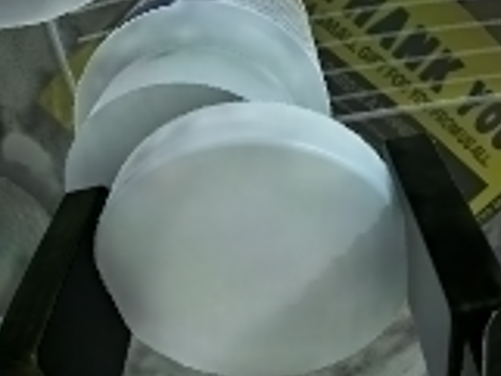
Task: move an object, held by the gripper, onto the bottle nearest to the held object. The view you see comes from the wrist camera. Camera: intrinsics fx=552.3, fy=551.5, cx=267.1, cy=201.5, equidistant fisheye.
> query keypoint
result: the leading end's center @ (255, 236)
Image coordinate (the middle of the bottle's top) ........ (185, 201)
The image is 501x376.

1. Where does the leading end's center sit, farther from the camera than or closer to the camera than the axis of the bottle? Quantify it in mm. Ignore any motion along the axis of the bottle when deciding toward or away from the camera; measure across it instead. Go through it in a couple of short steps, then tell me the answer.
Leading end at (255, 236), bottle at (185, 201)
Gap along the axis ≈ 4.5 mm
Pushed straight on, it lands at (255, 219)
Its miss has a component of 10.5 px farther from the camera
Scale that way ≈ 5.0 px/mm
Offset = 10.5 / 5.0 = 2.1 mm
Answer: 2.1 mm farther
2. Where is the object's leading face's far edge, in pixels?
(240, 333)
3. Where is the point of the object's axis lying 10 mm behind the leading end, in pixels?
(253, 279)
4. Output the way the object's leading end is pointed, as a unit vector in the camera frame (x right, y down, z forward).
[0.01, -0.58, 0.82]
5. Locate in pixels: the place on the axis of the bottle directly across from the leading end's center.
(182, 217)
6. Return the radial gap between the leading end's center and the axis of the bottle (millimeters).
11.8
